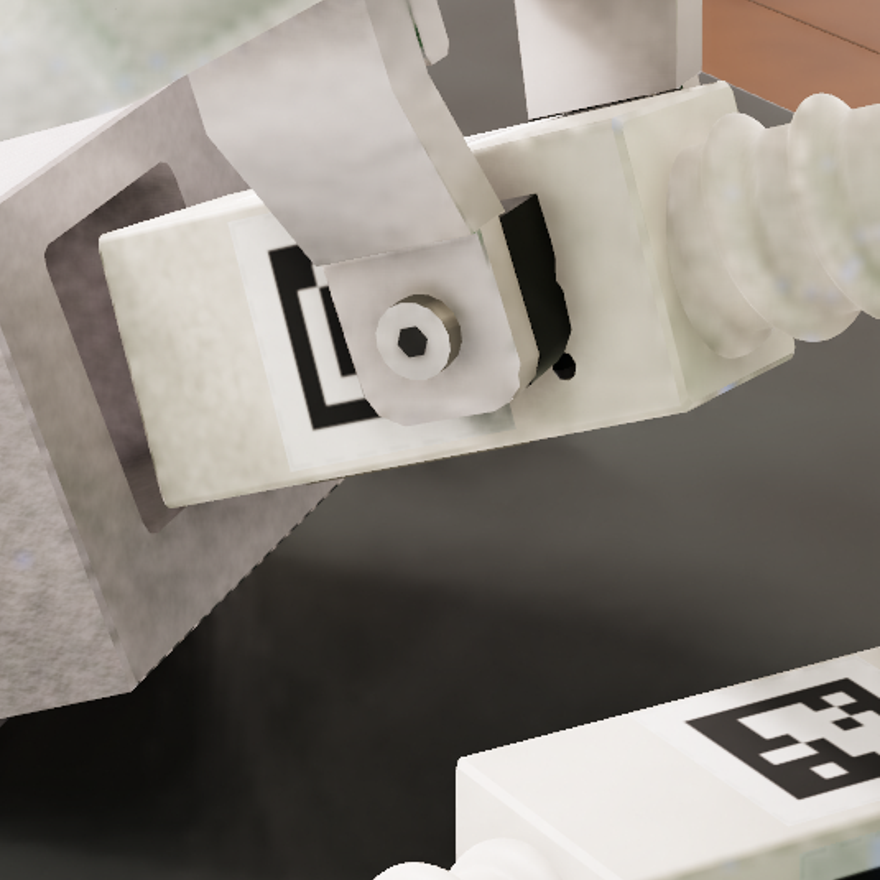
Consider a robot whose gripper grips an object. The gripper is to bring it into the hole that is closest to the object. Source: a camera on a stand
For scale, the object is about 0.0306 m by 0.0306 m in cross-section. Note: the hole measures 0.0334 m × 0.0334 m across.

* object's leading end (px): [196, 348]
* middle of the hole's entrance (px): [158, 343]
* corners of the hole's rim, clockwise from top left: [39, 250], [167, 156], [268, 429], [149, 540]
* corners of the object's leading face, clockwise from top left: [91, 237], [229, 194], [294, 453], [161, 511]
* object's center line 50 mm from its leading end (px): [602, 263]
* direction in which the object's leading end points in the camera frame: [-0.84, 0.19, 0.51]
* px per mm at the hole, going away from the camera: 4.4
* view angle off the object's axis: 59 deg
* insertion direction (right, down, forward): [-0.86, 0.22, 0.46]
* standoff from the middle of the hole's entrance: 3.1 mm
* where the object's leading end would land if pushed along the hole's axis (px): [172, 354]
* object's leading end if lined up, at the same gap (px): [183, 337]
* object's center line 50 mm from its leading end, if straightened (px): [608, 245]
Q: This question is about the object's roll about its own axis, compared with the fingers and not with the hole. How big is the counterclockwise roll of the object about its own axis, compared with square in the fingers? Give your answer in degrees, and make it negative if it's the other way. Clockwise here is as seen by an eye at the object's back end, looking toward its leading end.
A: -8
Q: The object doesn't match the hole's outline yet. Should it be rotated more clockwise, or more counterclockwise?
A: It should be rotated more counterclockwise.
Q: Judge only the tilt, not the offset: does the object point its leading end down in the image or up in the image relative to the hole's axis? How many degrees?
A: up, 2 deg
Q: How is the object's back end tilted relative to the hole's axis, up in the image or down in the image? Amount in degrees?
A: down, 2 deg
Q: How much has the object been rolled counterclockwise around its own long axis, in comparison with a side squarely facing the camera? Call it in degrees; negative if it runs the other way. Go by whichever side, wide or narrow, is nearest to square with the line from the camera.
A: 5
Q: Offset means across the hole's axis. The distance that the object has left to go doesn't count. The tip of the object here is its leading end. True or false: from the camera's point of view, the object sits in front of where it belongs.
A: False
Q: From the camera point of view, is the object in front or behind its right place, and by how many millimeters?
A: Behind, 2.3 mm
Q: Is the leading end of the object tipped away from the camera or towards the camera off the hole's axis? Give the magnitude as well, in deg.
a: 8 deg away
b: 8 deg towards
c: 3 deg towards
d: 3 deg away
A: d
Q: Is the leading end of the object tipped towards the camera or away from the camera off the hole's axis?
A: away
